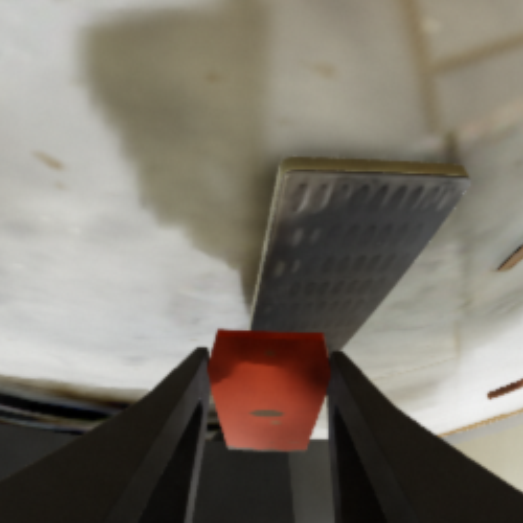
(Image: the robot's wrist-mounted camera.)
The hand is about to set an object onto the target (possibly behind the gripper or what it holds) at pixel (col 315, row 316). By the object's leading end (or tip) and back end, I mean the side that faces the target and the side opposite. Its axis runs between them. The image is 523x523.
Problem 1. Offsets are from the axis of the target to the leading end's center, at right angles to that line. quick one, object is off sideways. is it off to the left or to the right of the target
to the left
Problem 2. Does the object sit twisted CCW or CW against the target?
It sits twisted 5.6° CCW.
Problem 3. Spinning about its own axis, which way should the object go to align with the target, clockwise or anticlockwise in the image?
It should go clockwise.
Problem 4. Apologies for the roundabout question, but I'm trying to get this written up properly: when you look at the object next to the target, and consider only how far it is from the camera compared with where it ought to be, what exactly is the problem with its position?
It's too close to the camera
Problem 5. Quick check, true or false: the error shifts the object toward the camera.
True
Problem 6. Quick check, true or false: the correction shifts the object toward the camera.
False
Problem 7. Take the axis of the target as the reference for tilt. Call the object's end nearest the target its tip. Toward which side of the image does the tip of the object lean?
Right
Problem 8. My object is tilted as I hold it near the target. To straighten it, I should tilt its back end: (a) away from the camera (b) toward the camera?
a
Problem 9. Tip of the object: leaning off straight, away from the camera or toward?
Away
